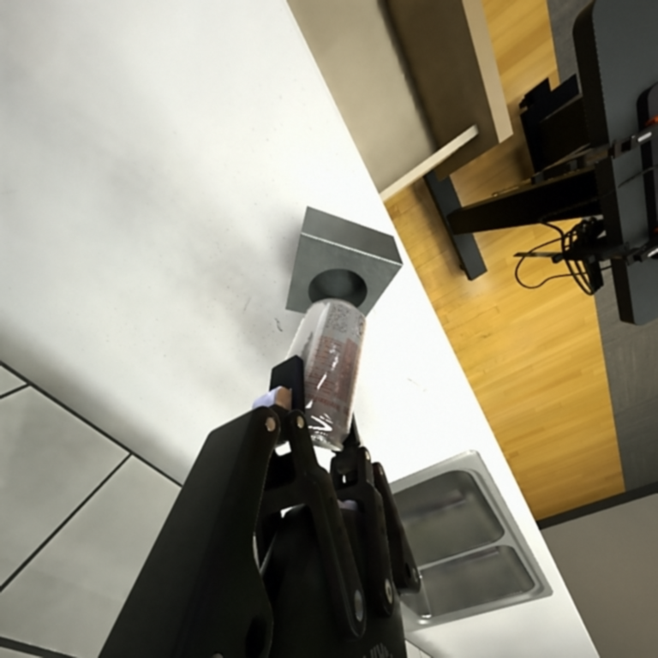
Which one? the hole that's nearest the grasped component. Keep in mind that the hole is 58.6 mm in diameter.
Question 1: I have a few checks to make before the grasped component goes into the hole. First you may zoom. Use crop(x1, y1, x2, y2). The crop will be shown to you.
crop(240, 220, 480, 460)
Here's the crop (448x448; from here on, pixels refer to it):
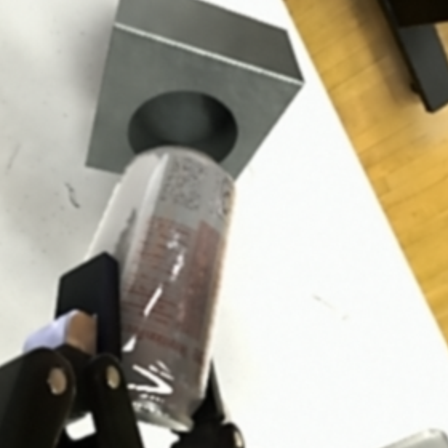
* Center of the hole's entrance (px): (182, 137)
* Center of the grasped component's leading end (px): (182, 178)
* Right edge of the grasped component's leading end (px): (229, 186)
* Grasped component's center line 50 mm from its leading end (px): (156, 266)
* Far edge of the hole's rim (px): (182, 174)
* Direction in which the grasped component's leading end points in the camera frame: [0.25, -0.79, 0.57]
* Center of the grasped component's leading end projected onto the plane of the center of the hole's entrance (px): (182, 143)
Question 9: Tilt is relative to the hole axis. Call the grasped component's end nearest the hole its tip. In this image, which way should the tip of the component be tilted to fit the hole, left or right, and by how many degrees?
Left, 12.8 degrees
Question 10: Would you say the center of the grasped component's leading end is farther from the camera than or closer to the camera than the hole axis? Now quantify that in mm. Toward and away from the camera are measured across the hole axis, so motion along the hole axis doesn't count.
Farther, 4.7 mm
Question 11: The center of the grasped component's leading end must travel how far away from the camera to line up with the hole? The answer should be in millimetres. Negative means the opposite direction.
-4.7
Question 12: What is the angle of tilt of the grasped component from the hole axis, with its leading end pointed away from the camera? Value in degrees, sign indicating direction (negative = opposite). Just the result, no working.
-1.4
